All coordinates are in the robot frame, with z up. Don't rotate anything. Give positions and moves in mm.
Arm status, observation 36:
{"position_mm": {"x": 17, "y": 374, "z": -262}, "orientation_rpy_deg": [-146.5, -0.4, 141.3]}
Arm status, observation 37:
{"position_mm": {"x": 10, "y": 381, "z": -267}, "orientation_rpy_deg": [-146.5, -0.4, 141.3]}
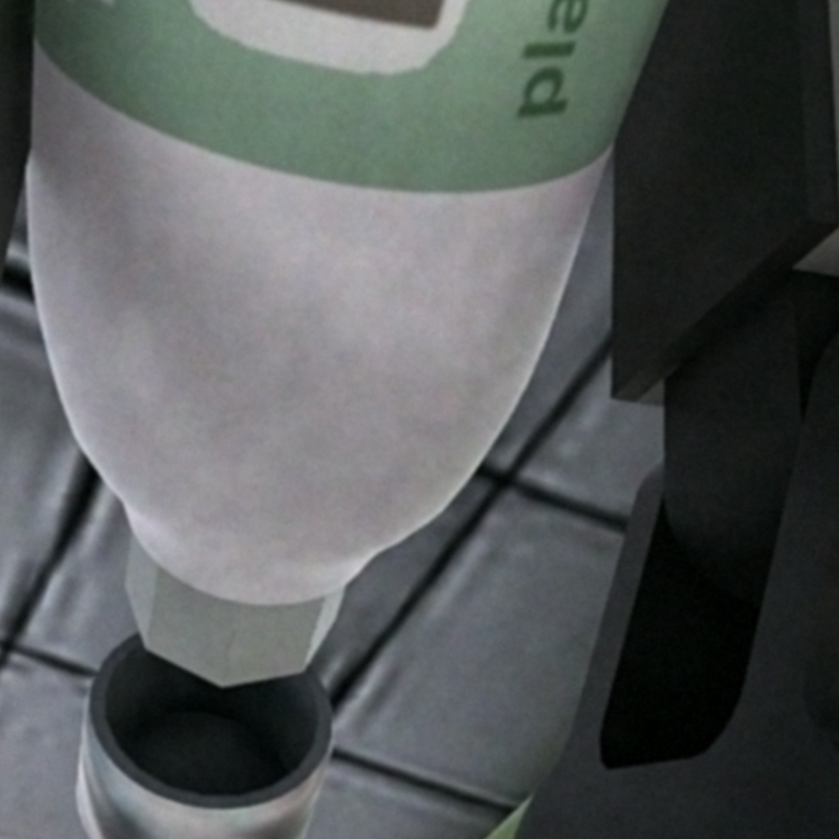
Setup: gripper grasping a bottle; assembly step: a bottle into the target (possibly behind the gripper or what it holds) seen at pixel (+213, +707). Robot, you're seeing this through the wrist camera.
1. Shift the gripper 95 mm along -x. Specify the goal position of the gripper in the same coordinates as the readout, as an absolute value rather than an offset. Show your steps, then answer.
Now at {"x": 10, "y": 381, "z": -267}
Move by {"x": -95, "y": 0, "z": 0}
x: 10 - 95 = -85
y: 381 + 0 = 381
z: -267 + 0 = -267
Answer: {"x": -85, "y": 381, "z": -267}
